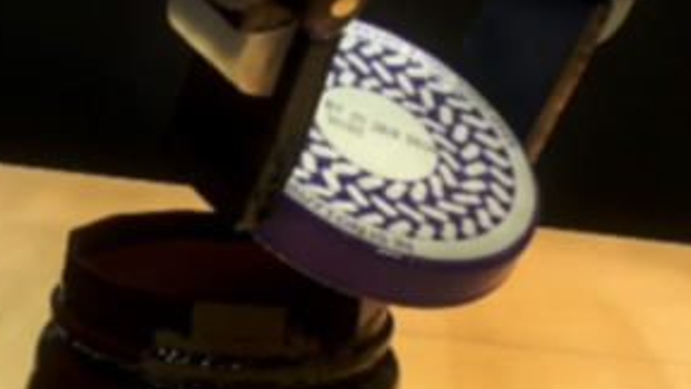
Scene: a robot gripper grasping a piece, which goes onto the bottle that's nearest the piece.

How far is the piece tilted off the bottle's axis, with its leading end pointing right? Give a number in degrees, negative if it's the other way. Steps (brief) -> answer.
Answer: Leading end at (355, 166)
10 mm back along its center line: (380, 126)
If it were straight, that would be at (361, 111)
The difference has a component of 19.1 px right
At about 5.68 px/mm, that's 19.1 / 5.68 = 3.4 mm
Its rear end leans asin(3.4 / 10) = 20° that way, so its leading end points left
Answer: -20

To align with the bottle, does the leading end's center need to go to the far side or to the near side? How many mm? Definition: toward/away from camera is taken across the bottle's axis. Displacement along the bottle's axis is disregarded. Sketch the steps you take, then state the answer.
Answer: Leading end at (355, 166), bottle at (229, 252)
Gap along the axis ≈ 19.5 mm
Pushed straight on, it lands at (343, 270)
Its miss has a component of 6.1 px to the near side
Scale that way ≈ 1.56 px/mm
Offset = 6.1 / 1.56 = 3.9 mm
Answer: far side, 3.9 mm

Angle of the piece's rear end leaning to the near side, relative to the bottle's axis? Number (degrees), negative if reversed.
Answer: 26

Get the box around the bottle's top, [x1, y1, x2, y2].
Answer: [65, 209, 392, 305]

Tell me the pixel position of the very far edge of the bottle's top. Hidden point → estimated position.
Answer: (239, 211)

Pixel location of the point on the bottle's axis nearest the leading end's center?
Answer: (238, 149)
